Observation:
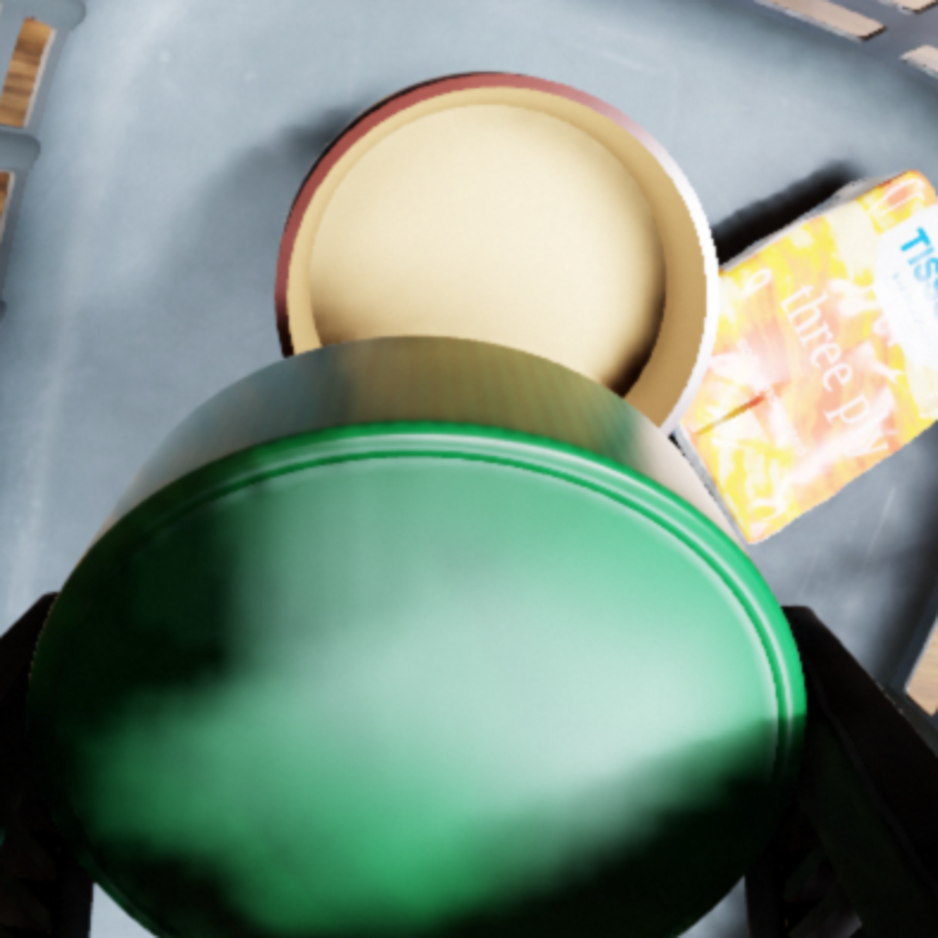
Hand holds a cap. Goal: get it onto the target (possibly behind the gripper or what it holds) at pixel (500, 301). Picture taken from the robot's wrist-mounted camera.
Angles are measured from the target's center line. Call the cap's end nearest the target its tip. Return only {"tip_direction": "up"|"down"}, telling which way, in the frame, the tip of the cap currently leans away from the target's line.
{"tip_direction": "up"}
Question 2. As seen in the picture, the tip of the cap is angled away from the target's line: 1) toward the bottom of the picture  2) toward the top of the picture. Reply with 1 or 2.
2
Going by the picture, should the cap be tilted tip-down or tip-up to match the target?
tip-down
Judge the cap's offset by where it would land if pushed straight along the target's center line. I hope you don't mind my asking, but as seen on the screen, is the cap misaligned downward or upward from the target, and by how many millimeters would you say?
Downward, 32.8 mm
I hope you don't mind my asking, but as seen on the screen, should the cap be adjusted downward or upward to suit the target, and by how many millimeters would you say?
Upward, 32.8 mm
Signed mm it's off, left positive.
10.6 mm
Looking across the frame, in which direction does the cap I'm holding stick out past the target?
To the left.
